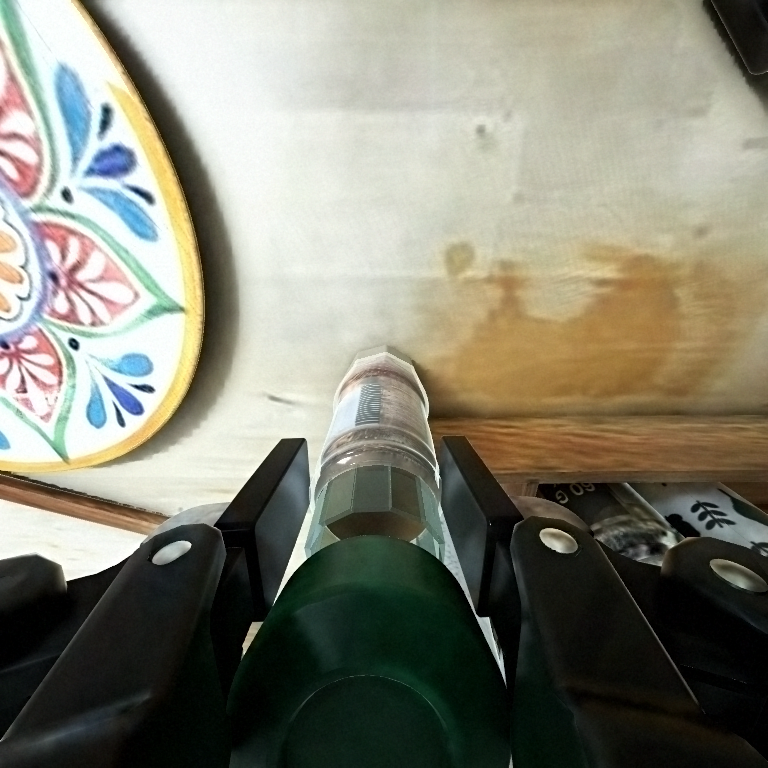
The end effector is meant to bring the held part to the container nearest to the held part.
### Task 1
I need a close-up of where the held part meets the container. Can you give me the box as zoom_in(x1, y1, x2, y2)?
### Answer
zoom_in(140, 318, 590, 768)
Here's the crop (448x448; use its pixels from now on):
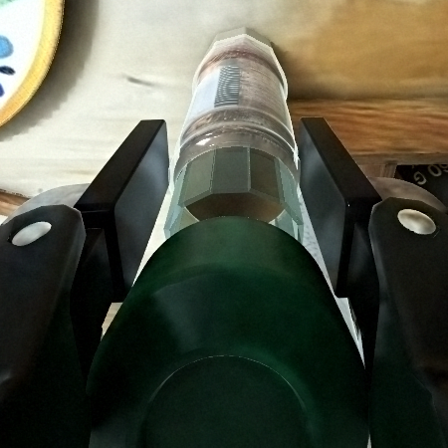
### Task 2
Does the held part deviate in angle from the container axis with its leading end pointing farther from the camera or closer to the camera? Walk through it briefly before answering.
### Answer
If it were straight, the held part would be seen about 65° from end-on
It's seen about 40° from end-on
Its back end leans 65 - 40 = 25° closer to the camera, so its leading end points farther from the camera
Final answer: farther
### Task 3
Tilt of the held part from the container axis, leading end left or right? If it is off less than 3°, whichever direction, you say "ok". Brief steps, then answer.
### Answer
Leading end at (231, 318)
10 mm back along its center line: (229, 370)
If it were straight, that would be at (229, 391)
The difference has a component of 1.0 px left
At about 6.17 px/mm, that's 1.0 / 6.17 = 0.2 mm
Its back end leans asin(0.2 / 10) = 1° that way, so its leading end points right
Final answer: ok
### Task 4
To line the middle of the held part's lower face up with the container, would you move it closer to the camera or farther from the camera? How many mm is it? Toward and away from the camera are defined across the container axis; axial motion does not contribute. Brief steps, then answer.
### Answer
Leading end at (231, 318), container at (234, 239)
Gap along the axis ≈ 16.1 mm
Pushed straight on, it lands at (233, 239)
Its miss has a component of 0.1 px farther from the camera
Scale that way ≈ 2.72 px/mm
Offset = 0.1 / 2.72 = 0.0 mm
Final answer: 0.0 mm
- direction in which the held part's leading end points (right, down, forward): [0.00, 0.02, 1.00]
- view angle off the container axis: 55°
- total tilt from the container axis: 26°
